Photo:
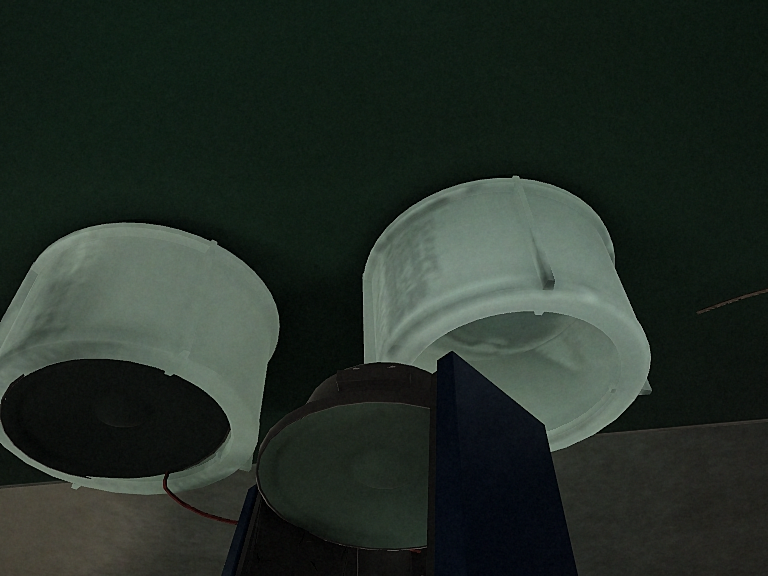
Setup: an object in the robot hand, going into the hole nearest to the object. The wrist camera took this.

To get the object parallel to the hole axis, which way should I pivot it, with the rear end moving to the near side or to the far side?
far side

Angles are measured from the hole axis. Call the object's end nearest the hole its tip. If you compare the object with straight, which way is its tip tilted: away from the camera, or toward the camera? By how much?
Away from the camera, 5 degrees

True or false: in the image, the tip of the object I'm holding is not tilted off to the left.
True

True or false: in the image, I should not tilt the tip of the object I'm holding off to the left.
False
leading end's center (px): [386, 409]
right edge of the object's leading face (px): [460, 403]
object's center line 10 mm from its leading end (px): [384, 446]
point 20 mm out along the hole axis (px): [529, 466]
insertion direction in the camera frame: [-0.04, -0.68, 0.73]
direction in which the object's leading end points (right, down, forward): [0.03, -0.63, 0.77]
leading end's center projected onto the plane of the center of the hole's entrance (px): [385, 394]
